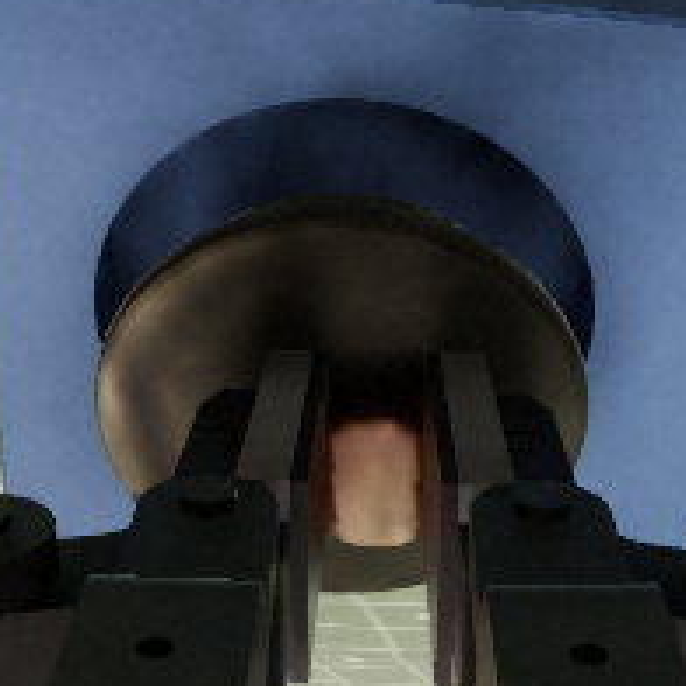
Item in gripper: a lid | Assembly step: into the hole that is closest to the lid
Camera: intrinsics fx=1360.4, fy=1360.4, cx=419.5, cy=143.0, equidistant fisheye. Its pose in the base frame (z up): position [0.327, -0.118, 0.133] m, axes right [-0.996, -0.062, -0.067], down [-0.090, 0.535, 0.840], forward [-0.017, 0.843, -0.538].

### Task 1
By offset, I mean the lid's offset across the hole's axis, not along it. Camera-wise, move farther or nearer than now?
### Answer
Nearer
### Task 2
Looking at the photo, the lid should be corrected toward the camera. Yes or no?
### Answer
Yes
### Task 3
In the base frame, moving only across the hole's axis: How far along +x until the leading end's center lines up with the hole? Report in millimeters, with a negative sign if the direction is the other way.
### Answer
+0.3
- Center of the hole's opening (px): [343, 324]
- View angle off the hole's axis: 36 degrees
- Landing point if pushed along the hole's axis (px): [343, 354]
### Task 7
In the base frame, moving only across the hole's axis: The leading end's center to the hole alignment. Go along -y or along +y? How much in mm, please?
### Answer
-y, 4.1 mm
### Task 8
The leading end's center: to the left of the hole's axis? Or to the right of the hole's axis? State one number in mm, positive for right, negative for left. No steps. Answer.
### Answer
+0.3
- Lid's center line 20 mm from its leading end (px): [339, 460]
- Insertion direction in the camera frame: [-0.01, -0.47, 0.88]
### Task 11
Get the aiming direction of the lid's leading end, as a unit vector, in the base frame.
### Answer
[0.05, 0.49, -0.87]
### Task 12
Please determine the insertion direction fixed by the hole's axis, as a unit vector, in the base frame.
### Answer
[0.04, 0.49, -0.87]
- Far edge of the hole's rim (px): [334, 507]
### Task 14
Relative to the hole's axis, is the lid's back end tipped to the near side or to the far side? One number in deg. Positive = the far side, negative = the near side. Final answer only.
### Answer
0
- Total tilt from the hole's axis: 0 degrees
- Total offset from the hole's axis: 4.7 mm
